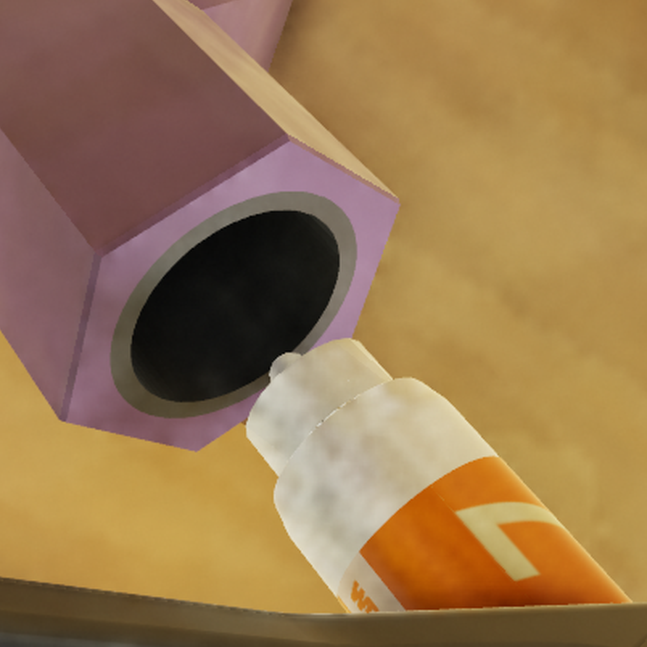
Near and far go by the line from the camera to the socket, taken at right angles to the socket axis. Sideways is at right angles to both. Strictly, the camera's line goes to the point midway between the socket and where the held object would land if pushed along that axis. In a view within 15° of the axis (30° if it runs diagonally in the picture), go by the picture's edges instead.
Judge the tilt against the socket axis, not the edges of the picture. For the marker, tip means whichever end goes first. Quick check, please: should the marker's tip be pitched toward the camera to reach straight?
No
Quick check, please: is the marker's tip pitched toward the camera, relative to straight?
Yes
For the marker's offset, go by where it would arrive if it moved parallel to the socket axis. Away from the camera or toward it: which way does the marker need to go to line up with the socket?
toward
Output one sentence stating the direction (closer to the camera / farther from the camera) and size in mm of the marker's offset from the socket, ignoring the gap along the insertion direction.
The marker is 4.7 mm farther from the camera.
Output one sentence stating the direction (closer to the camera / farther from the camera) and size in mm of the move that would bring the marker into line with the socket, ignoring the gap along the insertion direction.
Move it 4.7 mm closer to the camera.
